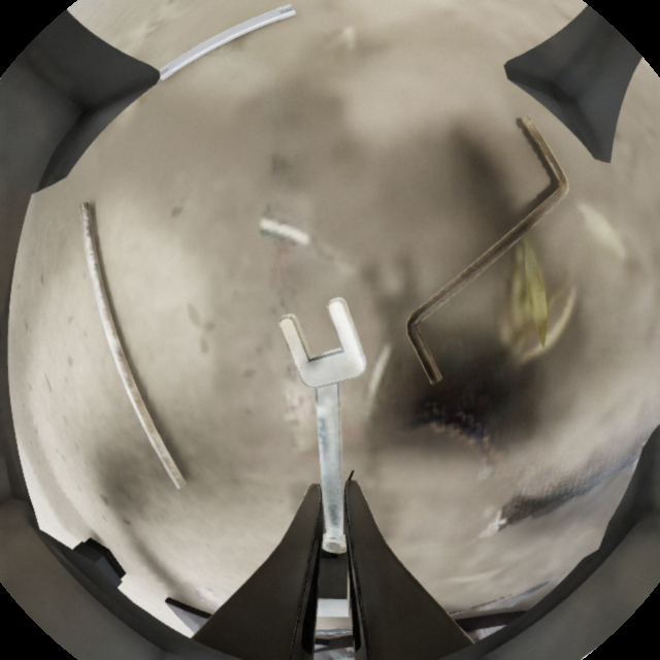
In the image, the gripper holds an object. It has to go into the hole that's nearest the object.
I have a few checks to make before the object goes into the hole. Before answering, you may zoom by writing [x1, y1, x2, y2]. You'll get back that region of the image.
[290, 480, 400, 590]
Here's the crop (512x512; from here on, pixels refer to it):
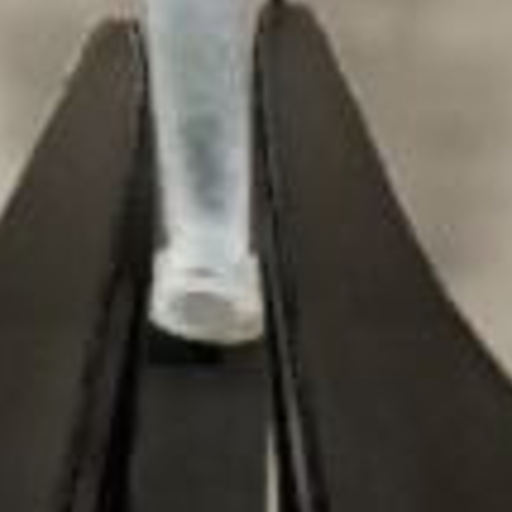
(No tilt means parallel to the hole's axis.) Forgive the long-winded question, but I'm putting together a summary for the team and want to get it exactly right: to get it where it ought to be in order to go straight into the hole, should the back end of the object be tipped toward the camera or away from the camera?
Toward
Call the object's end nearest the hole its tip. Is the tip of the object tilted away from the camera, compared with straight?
No
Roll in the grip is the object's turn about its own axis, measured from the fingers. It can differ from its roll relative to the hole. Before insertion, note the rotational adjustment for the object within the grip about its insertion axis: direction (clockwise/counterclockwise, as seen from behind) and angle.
Counterclockwise, 9°
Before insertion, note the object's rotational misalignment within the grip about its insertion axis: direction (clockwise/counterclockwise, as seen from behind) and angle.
Clockwise, 9°
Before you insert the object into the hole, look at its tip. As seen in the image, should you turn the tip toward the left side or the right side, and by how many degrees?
The right side, 2 degrees
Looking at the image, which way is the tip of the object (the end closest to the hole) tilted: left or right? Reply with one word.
left
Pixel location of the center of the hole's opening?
[153, 343]
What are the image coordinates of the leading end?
[211, 325]
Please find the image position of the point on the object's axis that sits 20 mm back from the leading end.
[205, 215]
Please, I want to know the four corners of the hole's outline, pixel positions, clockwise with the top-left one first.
[88, 319], [223, 323], [220, 366], [83, 362]
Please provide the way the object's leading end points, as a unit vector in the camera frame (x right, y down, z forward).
[0.04, 0.96, 0.26]
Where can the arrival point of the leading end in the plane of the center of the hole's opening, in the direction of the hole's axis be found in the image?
[213, 341]
